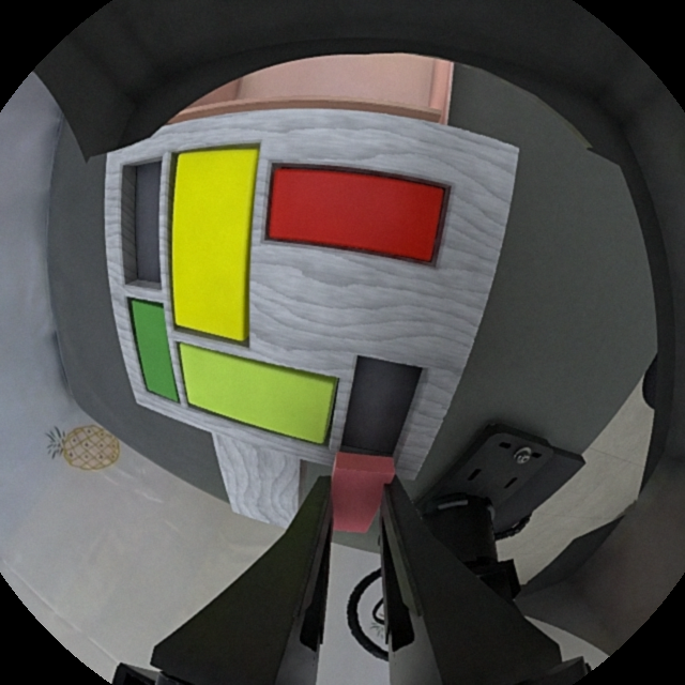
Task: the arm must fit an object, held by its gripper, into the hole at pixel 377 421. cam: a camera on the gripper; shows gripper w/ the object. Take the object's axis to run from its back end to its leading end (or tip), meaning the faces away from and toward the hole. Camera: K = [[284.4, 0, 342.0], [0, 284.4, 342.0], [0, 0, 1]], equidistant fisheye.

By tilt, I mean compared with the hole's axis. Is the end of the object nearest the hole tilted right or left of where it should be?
left
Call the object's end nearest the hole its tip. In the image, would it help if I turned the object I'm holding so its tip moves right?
Yes
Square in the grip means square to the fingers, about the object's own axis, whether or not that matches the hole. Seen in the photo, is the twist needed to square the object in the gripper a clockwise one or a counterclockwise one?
It's a counterclockwise twist.
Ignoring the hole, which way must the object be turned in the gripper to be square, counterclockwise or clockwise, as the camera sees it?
It must be turned counterclockwise in the gripper.
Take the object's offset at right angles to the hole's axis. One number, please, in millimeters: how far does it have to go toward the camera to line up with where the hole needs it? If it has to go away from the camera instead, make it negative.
+30.0 mm
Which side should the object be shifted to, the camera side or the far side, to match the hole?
The camera side, 30.0 mm.
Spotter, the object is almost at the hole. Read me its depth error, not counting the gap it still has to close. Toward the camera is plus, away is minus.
-30.0 mm
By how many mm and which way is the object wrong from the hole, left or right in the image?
5.0 mm left
